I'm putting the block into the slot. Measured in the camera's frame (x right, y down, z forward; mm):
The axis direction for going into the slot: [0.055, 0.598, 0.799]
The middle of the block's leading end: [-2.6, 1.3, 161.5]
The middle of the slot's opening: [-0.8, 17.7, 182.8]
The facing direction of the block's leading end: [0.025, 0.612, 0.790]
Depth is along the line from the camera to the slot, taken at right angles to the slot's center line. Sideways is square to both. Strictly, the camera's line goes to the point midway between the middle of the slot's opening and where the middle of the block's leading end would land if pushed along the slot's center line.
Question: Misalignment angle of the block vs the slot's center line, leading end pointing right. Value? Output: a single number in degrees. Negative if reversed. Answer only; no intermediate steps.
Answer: -2
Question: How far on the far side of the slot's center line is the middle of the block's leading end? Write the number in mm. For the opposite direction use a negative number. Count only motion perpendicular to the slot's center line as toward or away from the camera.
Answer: +0.4
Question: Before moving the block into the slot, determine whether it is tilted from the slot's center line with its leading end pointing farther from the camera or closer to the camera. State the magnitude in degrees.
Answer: Closer, 1°
